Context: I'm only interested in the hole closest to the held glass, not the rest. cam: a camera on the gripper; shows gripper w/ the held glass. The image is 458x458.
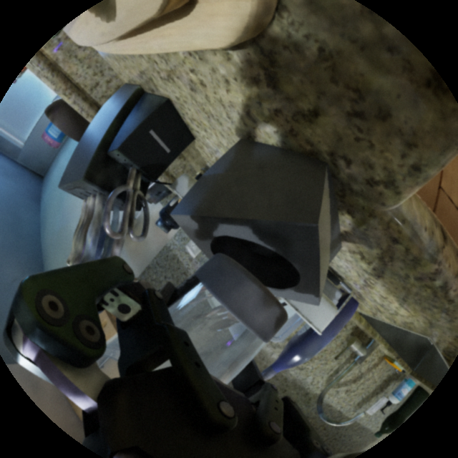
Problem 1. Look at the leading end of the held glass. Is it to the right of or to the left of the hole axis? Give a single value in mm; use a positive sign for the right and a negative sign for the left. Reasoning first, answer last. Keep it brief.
Leading end at [252, 285], hole at [253, 266]
Gap along the axis ≈ 16.6 mm
Pushed straight in, it lands at [260, 267]
Its miss has a component of 7.1 px to the right
Scale that way ≈ 1.23 px/mm
Offset = 7.1 / 1.23 = 5.8 mm
Final answer: 5.8
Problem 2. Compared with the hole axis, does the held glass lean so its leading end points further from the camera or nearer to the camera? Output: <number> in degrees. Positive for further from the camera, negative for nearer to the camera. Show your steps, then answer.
If it were straight, the held glass would be seen about 74° from end-on
It's seen about 82° from end-on
Its tail end leans 82 - 74 = 8° further from the camera, so its leading end points nearer to the camera
Final answer: -8
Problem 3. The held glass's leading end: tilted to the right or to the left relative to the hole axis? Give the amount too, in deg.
right, 19°
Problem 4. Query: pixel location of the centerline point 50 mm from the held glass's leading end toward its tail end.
[205, 331]
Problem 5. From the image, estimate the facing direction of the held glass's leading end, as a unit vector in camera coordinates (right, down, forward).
[0.71, -0.65, 0.27]
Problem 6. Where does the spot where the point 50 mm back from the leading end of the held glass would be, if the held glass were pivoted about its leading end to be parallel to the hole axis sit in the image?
[223, 345]
